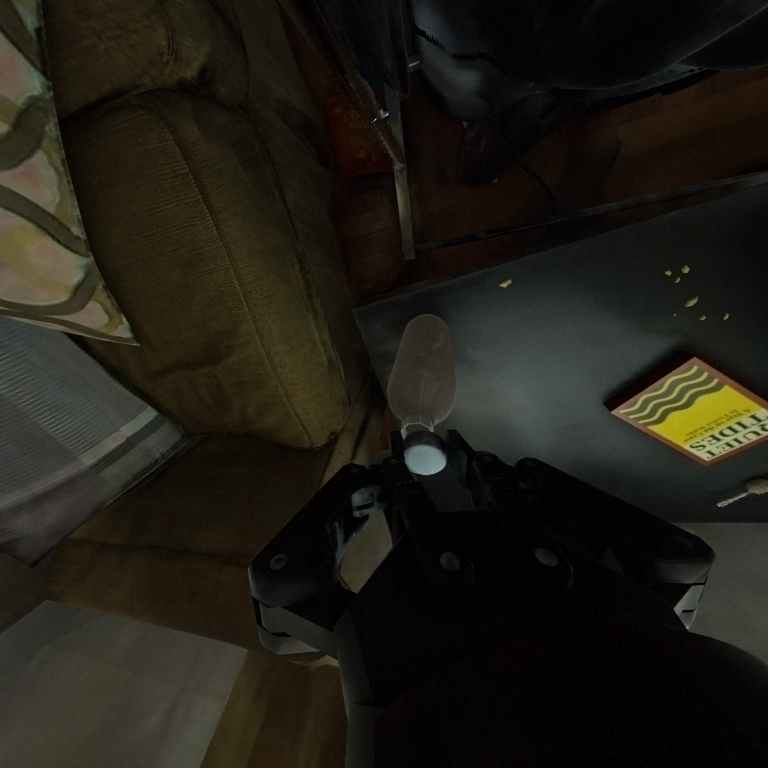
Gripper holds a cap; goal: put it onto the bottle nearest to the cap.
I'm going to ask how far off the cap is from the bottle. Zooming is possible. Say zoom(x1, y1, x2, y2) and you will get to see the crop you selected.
zoom(370, 390, 470, 490)
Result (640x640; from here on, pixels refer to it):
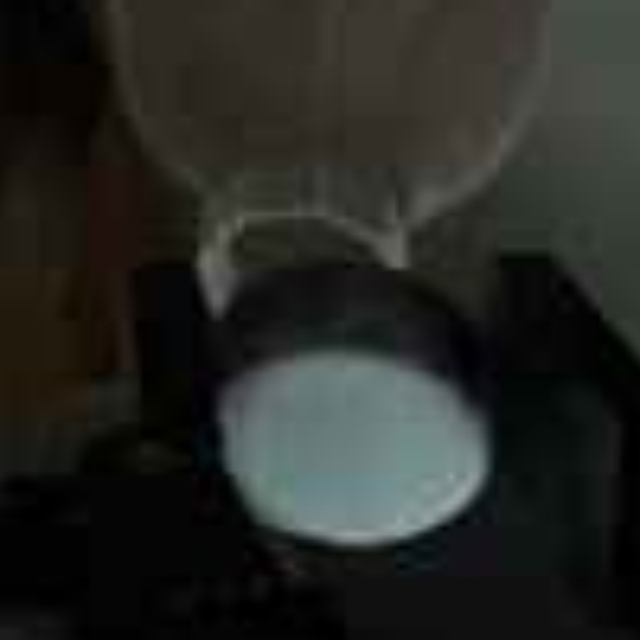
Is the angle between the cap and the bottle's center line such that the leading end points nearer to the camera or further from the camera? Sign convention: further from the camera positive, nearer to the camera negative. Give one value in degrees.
2.7
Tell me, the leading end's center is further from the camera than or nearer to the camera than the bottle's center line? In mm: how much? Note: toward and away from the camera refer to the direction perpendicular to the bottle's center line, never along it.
nearer, 0.6 mm
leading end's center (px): (344, 360)
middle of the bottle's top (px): (301, 283)
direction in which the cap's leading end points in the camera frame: [0.17, -0.51, 0.85]
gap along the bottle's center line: 11.6 mm
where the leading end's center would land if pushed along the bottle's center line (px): (348, 284)
